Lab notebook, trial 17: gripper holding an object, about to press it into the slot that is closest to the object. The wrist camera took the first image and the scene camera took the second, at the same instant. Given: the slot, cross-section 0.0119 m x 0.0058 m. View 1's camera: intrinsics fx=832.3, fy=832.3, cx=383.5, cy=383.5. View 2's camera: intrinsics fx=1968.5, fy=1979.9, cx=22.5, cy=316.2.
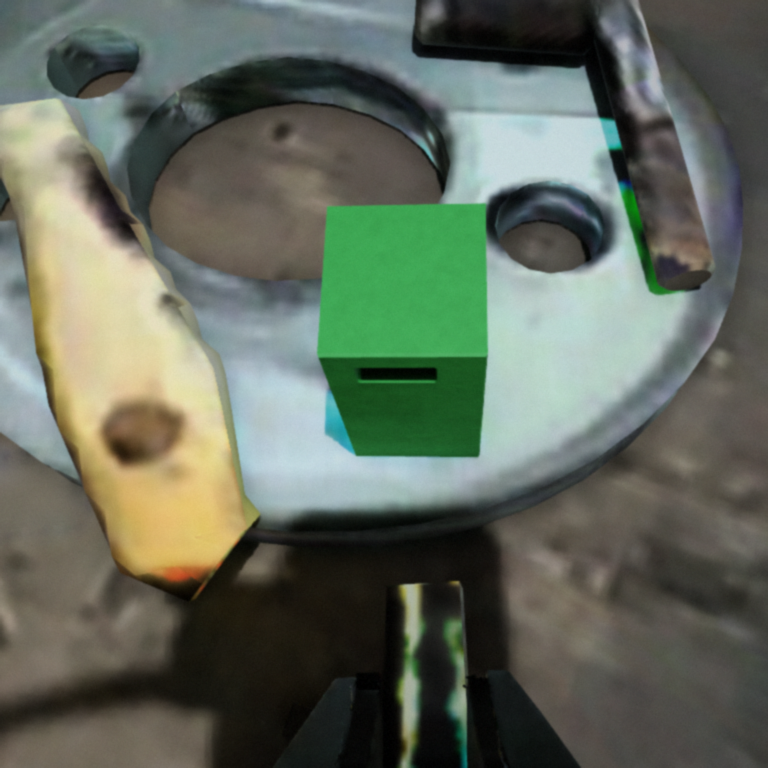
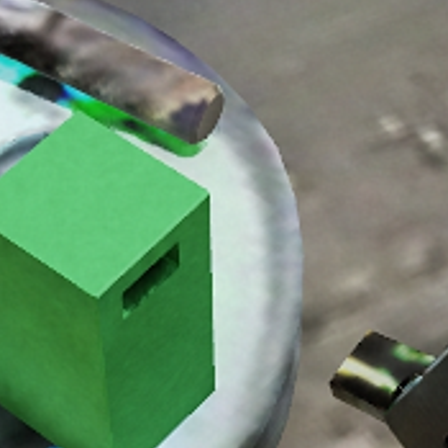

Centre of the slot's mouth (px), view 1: [396, 375]
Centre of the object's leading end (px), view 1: [425, 586]
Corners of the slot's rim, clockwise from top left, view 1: [353, 367], [436, 367], [437, 382], [357, 382]
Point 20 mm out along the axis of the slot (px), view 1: [392, 510]
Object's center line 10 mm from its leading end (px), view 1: [425, 666]
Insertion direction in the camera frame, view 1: [0.03, -0.93, 0.37]
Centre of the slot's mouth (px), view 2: [151, 280]
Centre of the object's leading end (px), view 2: [350, 362]
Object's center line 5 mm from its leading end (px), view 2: [382, 377]
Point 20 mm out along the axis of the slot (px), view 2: [264, 354]
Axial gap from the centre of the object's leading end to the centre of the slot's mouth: 30.6 mm
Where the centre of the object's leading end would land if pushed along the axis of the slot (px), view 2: [172, 248]
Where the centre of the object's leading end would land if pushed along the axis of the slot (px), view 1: [428, 368]
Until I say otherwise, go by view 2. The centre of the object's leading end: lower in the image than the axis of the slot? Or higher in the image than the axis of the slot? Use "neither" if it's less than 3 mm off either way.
Higher
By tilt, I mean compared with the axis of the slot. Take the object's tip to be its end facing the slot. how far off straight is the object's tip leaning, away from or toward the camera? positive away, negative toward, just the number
+7°
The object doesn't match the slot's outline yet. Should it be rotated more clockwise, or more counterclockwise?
It should be rotated more clockwise.
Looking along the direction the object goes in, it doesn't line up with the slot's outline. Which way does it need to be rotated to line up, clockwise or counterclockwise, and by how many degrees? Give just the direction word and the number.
clockwise 8
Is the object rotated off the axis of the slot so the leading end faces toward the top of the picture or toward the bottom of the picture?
Down
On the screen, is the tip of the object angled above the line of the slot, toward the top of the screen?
No
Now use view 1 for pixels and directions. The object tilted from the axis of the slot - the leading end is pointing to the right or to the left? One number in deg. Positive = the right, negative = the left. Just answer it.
-1
